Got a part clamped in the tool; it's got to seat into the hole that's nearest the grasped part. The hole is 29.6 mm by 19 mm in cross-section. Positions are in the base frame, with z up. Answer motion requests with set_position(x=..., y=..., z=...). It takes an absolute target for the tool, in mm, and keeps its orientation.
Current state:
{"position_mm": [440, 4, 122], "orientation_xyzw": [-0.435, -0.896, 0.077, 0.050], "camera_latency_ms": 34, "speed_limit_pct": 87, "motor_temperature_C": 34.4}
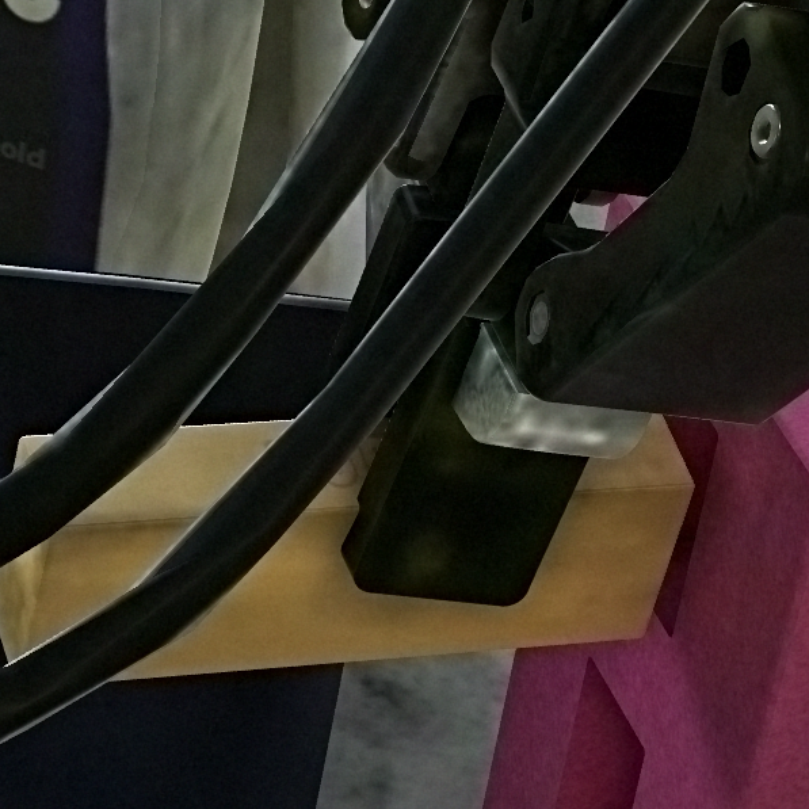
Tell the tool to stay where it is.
set_position(x=440, y=4, z=122)
